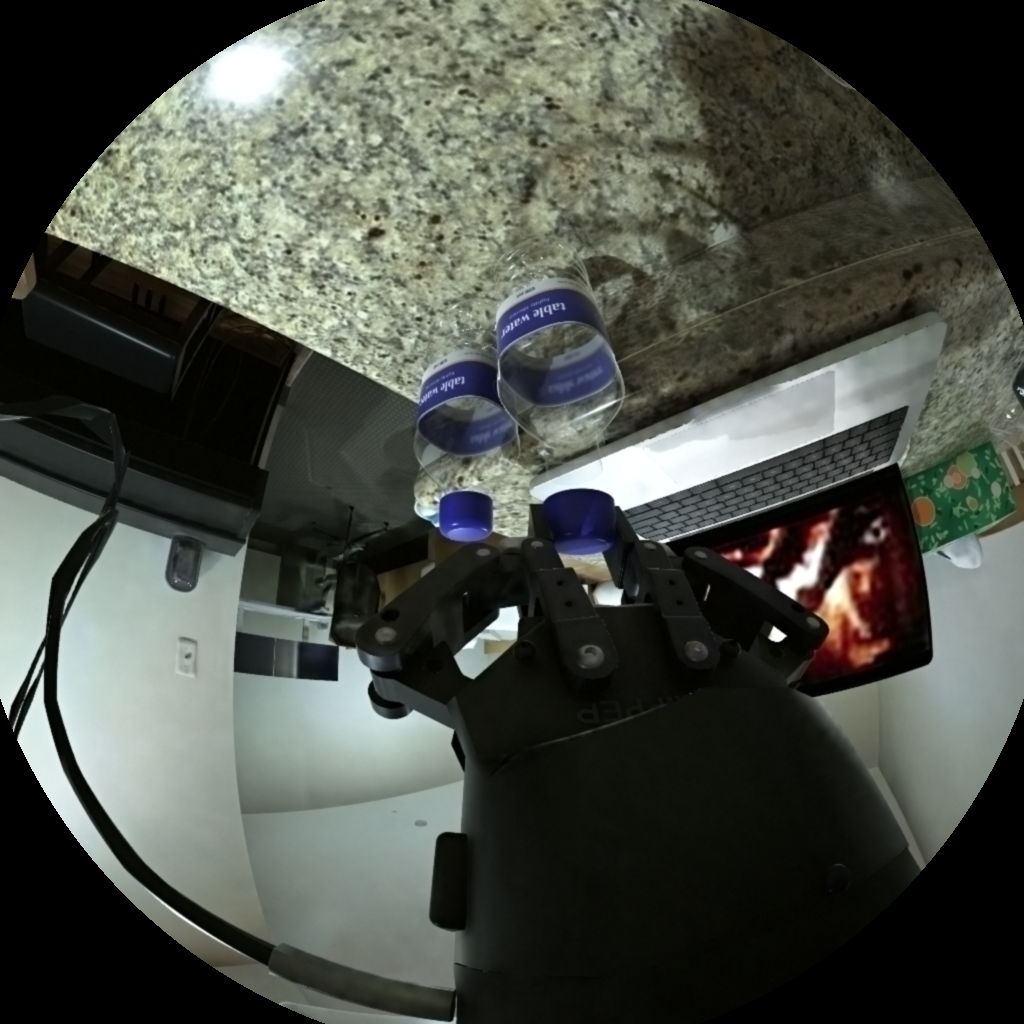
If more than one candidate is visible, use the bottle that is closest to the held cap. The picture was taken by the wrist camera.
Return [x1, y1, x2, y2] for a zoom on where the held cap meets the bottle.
[500, 430, 640, 570]
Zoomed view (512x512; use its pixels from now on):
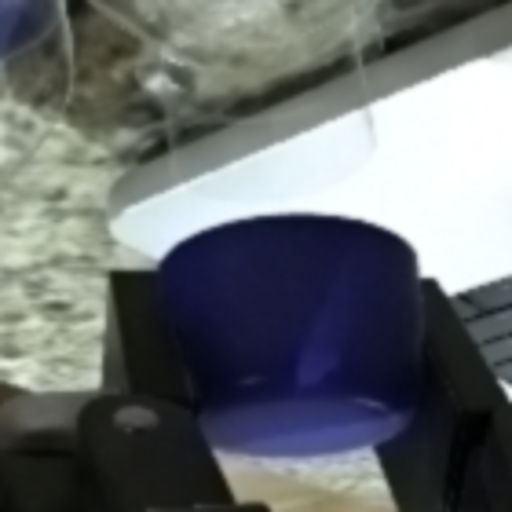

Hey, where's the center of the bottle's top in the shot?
(273, 156)

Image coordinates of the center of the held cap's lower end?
(288, 269)

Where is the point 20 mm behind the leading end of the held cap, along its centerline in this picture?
(294, 430)

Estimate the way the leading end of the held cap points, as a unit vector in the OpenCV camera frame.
[0.03, -0.92, 0.38]

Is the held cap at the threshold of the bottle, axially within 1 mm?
No

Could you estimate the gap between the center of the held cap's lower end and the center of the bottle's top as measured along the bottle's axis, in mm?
14 mm

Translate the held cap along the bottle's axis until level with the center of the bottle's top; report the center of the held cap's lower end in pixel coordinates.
(274, 164)

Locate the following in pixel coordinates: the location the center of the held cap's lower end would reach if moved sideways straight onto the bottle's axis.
(287, 262)

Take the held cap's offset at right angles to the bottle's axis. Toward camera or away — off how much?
2 mm away from the camera.

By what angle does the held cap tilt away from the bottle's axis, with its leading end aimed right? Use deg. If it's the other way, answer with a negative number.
4.1

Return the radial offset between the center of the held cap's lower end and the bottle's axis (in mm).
2 mm
